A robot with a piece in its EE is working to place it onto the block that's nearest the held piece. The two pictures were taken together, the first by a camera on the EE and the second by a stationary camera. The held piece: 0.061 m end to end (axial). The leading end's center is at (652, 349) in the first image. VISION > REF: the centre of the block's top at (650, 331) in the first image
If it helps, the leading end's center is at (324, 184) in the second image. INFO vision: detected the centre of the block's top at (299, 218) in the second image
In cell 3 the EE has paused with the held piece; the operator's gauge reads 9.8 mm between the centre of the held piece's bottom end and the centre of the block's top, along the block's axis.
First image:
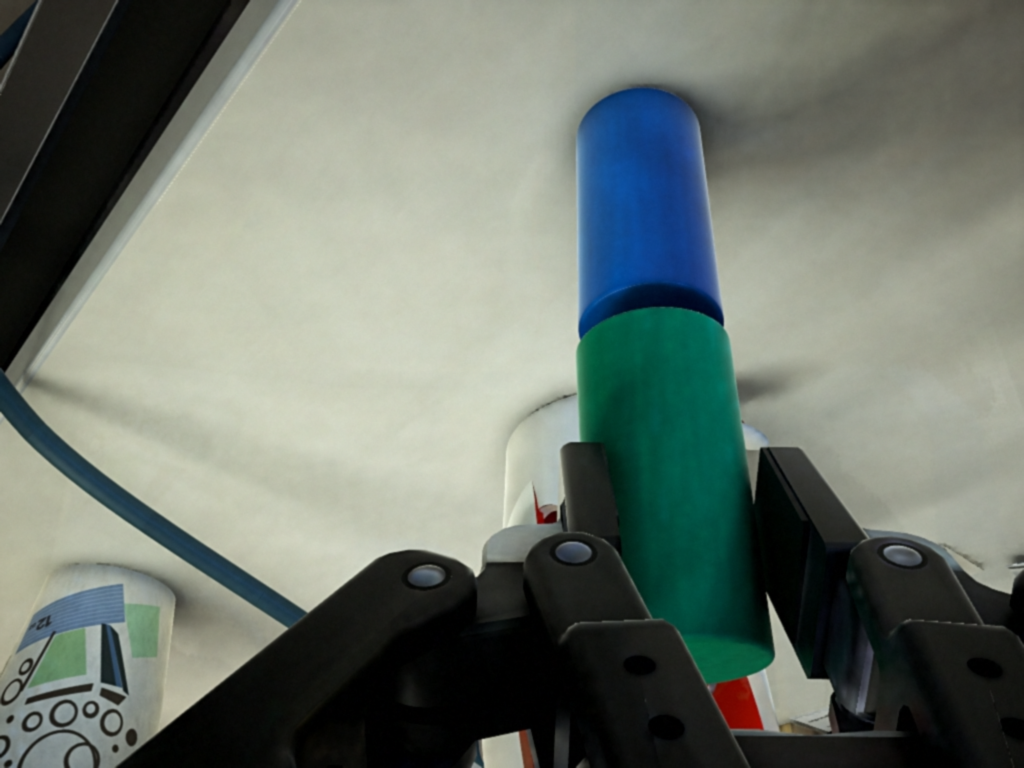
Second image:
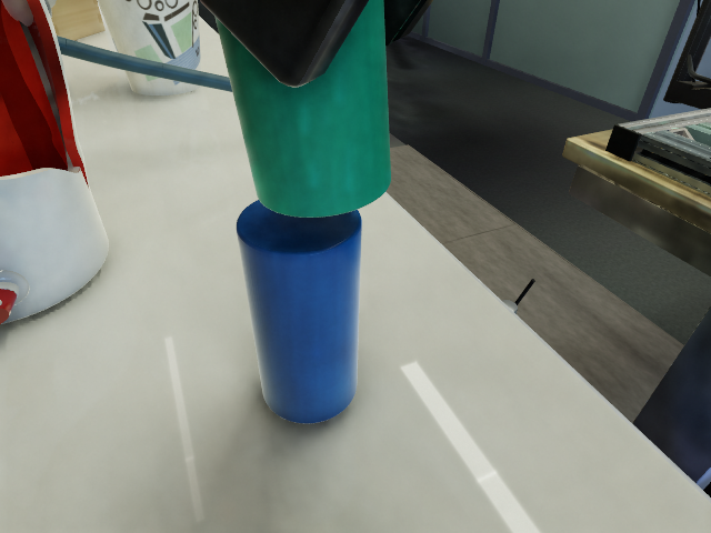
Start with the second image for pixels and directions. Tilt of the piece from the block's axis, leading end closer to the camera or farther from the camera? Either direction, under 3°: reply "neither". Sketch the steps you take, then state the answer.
If it were straight, the piece would be seen about 63° from end-on
It's seen about 64° from end-on
Its back end leans 64 - 63 = 1° farther from the camera, so its leading end points closer to the camera
Answer: neither
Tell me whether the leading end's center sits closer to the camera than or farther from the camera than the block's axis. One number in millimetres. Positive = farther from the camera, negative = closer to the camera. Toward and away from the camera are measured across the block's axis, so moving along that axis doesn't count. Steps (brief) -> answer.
The second image: leading end at (324, 184), block at (299, 218)
The first image: leading end at (652, 349), block at (650, 331)
Let g be the gap along the axis, d the offset away from the second image's camera, and s the offset to the right in the second image
s ≈ 6.0 mm
In the second image it looks 7.0 mm out along the axis: 0.86 g + 0.51 d - 0.02 s = 7.0
In the first image it looks 0.0 mm across the axis (right is positive): -0.92 d - 0.39 s = 0.0
Solving: g = 9.8 mm, d = -2.5 mm
Answer: -2.5
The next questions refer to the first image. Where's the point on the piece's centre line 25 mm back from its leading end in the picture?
(663, 466)
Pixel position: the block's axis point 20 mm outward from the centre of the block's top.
(656, 412)
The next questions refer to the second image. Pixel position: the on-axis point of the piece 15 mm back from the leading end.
(314, 117)
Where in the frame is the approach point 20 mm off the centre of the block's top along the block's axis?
(294, 136)
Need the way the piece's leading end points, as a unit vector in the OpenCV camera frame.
[0.08, 0.80, 0.59]
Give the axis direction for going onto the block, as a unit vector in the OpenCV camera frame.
[-0.02, 0.80, 0.60]
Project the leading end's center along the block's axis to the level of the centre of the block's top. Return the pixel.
(325, 222)
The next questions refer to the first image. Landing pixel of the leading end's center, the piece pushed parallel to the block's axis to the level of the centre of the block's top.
(649, 311)
